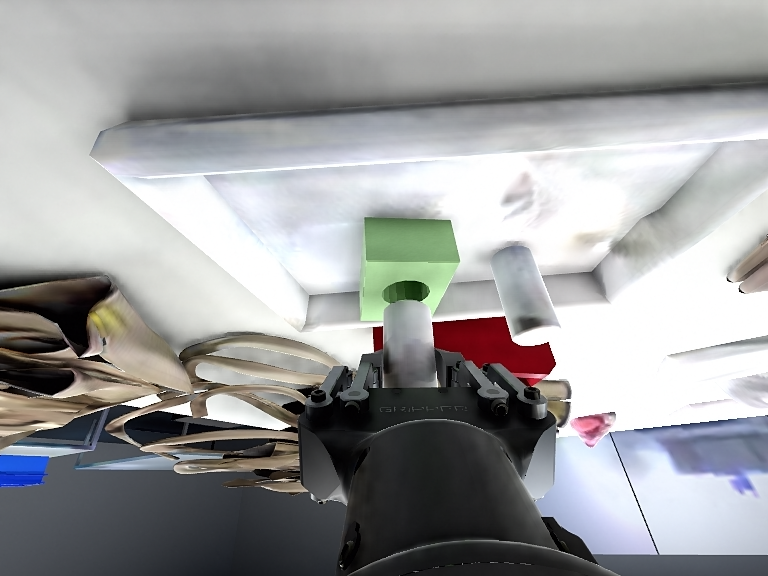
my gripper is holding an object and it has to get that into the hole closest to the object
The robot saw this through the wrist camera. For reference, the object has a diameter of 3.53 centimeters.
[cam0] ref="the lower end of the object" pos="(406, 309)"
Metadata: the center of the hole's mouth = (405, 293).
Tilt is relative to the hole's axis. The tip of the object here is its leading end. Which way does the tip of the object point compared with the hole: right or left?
Right
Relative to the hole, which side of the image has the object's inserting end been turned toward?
Right
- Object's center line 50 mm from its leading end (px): (409, 375)
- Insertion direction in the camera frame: [-0.06, -0.85, 0.53]
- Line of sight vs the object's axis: 62 degrees
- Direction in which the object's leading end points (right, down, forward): [-0.01, -0.85, 0.53]
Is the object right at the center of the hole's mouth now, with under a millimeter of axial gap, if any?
No
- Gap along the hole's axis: 15.3 mm
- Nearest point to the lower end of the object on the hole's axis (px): (407, 310)
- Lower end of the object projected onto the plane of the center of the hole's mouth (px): (404, 292)
